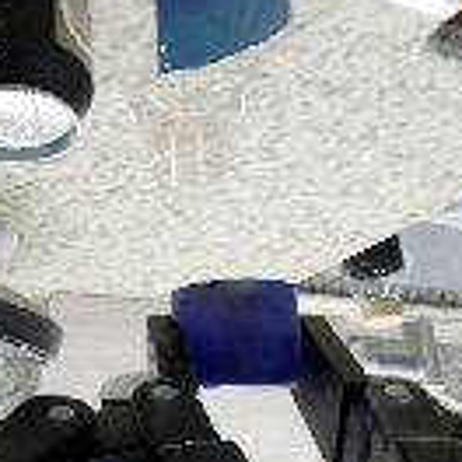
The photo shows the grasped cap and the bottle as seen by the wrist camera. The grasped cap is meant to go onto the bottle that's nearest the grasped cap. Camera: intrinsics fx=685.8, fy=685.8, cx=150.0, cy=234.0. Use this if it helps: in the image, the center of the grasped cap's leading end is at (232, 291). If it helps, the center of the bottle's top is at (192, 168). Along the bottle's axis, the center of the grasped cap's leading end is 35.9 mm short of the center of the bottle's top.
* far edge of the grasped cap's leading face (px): (232, 303)
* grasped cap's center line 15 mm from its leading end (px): (236, 353)
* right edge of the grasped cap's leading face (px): (296, 288)
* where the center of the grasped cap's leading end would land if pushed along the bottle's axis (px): (220, 160)
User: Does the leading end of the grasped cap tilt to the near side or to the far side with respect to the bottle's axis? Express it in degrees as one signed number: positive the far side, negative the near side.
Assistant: -5
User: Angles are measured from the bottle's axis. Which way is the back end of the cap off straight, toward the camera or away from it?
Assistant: Away from the camera, by 5°.
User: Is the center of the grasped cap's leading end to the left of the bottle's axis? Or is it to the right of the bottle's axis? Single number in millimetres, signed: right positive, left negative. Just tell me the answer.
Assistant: 8
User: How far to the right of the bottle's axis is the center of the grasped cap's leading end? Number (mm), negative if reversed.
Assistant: 8
